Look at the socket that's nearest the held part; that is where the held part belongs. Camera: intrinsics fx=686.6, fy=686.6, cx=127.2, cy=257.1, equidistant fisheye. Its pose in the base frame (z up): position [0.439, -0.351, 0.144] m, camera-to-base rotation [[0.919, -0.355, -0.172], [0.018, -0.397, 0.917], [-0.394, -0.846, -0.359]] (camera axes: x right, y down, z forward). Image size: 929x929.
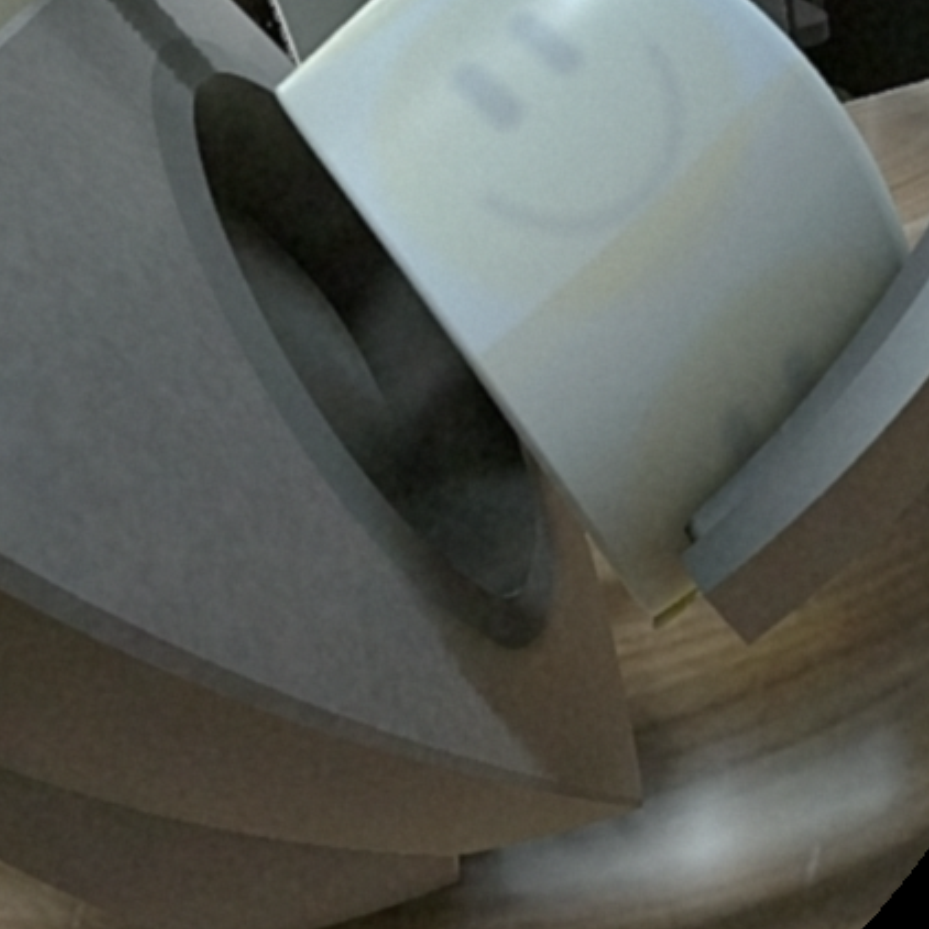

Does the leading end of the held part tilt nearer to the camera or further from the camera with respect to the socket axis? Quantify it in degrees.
8° nearer
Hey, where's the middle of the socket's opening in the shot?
(399, 310)
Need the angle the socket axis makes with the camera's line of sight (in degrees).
75
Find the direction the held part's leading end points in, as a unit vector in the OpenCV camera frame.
[-0.69, 0.63, 0.36]
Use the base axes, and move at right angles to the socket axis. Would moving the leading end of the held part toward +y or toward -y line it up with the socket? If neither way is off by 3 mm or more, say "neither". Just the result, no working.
+y
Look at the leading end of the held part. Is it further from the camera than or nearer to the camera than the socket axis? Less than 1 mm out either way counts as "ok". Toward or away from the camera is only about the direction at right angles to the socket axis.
Nearer
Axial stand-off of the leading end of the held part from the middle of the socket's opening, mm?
7.0 mm
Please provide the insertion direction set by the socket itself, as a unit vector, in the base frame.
[-0.89, 0.24, -0.38]
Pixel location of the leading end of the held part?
(482, 348)
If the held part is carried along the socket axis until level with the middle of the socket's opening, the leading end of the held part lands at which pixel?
(426, 381)
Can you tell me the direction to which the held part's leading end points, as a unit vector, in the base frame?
[-0.92, 0.07, -0.38]
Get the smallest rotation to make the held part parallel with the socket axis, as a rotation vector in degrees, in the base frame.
[4, 0, -9]
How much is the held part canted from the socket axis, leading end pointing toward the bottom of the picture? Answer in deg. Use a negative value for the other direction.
6
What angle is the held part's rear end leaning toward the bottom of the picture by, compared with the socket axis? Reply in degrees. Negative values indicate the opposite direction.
-6
